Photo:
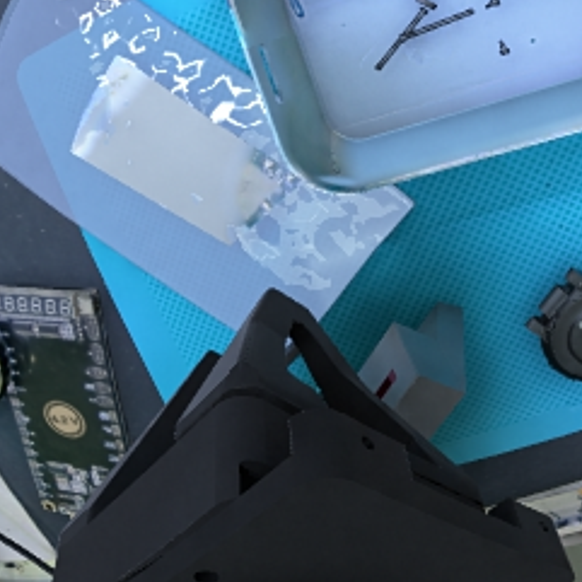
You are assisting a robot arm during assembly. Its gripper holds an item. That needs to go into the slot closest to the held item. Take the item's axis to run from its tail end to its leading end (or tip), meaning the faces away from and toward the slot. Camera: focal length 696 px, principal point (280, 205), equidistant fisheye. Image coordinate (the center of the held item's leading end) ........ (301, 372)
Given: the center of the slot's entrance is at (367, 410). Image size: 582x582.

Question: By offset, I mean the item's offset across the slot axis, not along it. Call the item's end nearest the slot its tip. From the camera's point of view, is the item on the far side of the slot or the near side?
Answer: The near side
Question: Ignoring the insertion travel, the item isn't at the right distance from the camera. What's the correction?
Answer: Move it farther from the camera.
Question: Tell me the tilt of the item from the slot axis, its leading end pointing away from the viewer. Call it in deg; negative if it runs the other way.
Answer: 0
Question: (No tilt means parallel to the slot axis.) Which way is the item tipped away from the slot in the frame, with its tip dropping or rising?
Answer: dropping
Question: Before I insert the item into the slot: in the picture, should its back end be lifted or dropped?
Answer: Dropped
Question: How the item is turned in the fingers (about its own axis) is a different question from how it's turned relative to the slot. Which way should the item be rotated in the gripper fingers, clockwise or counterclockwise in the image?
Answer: Clockwise
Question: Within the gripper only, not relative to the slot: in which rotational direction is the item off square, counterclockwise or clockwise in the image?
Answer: Counterclockwise
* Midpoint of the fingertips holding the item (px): (255, 331)
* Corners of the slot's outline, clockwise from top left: (388, 375), (391, 384), (347, 443), (345, 434)
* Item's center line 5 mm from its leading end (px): (288, 364)
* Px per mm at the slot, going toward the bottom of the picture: 3.0
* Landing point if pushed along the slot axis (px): (393, 407)
